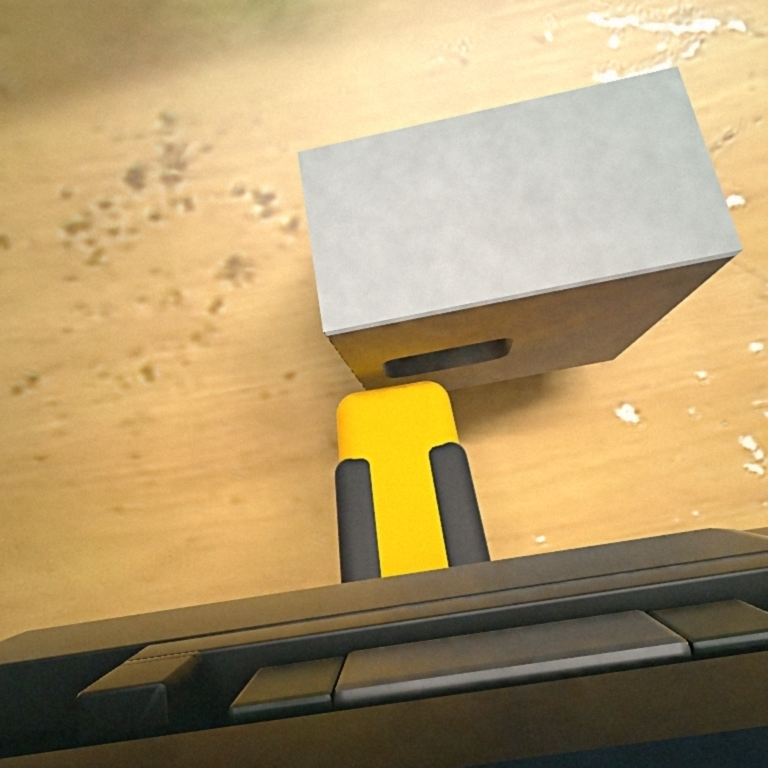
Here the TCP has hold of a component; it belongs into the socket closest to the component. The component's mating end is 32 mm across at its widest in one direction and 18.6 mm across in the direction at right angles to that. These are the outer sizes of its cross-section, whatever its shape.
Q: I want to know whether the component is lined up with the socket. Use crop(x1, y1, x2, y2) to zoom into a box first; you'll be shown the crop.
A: crop(180, 200, 590, 610)
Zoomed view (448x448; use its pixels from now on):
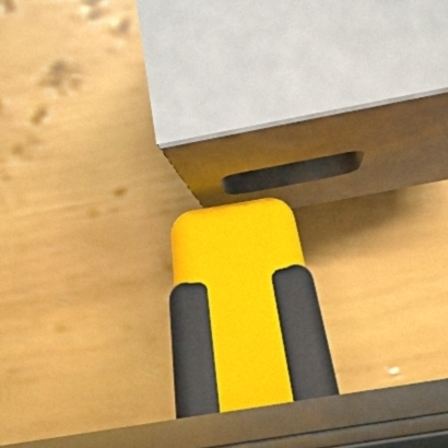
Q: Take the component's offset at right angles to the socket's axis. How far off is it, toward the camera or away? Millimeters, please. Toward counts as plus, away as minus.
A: -8.3 mm
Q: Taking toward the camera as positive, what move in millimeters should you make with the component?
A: 8.3 mm
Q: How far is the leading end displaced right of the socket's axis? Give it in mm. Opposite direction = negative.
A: -16.2
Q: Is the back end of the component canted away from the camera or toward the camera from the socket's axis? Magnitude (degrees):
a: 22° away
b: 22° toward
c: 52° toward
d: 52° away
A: b
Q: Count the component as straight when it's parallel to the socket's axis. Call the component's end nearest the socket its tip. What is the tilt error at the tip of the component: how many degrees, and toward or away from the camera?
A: 22° away from the camera
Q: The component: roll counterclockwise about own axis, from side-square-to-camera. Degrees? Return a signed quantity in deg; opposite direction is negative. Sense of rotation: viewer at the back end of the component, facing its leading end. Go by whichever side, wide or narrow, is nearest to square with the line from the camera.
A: 2
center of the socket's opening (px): [291, 174]
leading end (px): [231, 215]
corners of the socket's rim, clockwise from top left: [217, 176], [367, 148], [357, 172], [227, 196]
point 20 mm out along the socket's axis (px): [308, 257]
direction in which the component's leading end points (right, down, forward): [-0.11, -0.80, 0.59]
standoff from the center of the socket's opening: 5.3 mm
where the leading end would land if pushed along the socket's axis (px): [227, 195]
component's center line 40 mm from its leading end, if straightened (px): [259, 379]
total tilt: 22°
